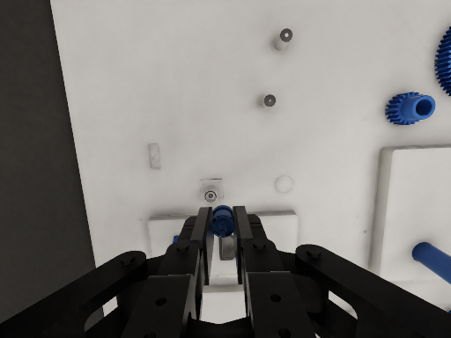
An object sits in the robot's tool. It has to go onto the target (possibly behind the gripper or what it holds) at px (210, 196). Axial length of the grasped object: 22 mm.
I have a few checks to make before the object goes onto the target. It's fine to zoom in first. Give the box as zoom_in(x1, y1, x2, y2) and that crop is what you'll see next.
zoom_in(170, 140, 270, 240)
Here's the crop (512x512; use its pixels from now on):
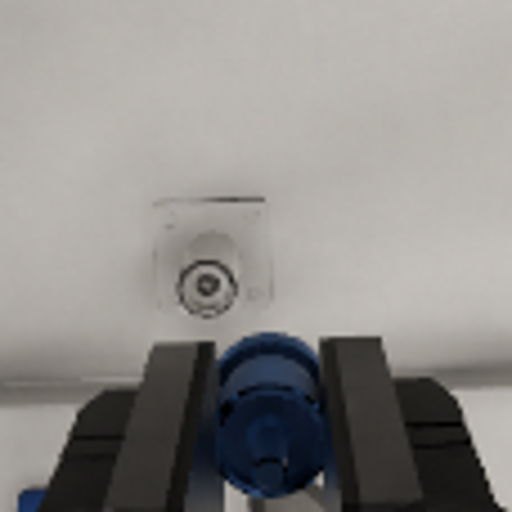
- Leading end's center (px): [270, 387]
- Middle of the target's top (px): [206, 289]
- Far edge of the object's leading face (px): [264, 443]
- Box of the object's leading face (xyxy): [210, 330, 330, 442]
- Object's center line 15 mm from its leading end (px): [269, 443]
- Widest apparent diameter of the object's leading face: 120 px
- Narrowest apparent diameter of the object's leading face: 112 px
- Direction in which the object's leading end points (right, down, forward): [0.00, -0.19, 0.98]
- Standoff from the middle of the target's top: 24.6 mm
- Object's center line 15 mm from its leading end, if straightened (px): [269, 443]
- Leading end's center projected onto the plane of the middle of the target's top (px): [270, 316]
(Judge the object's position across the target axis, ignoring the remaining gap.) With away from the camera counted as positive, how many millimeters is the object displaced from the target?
3.1 mm
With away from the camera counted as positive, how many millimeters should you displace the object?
-3.1 mm
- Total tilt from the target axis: 0°
